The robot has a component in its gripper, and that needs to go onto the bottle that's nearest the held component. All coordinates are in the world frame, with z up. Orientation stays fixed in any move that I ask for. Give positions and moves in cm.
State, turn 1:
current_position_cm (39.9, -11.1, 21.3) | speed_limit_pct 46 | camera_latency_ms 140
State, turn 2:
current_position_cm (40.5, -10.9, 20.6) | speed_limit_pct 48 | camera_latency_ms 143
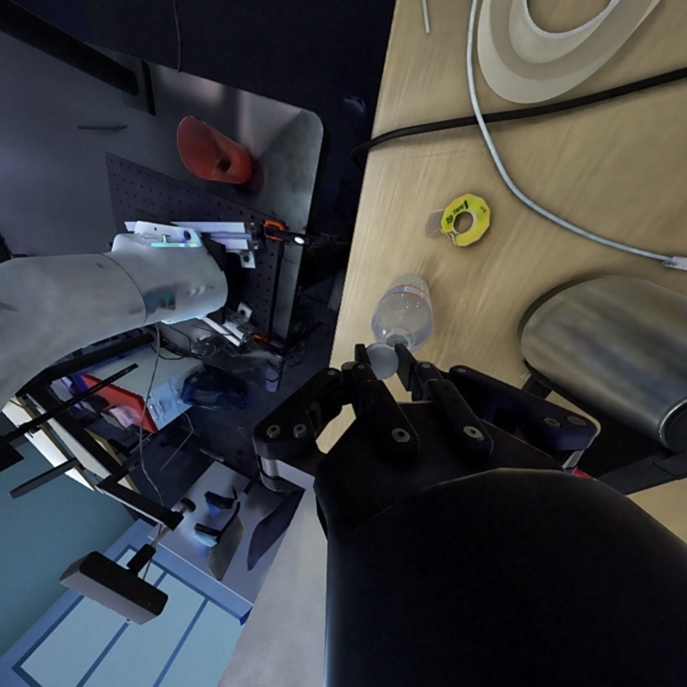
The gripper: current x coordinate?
40.5 cm
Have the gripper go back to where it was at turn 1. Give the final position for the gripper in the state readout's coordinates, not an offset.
(39.9, -11.1, 21.3)
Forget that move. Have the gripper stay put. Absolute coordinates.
(40.5, -10.9, 20.6)
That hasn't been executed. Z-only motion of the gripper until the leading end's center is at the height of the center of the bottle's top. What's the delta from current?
(0.0, 0.0, -1.6)
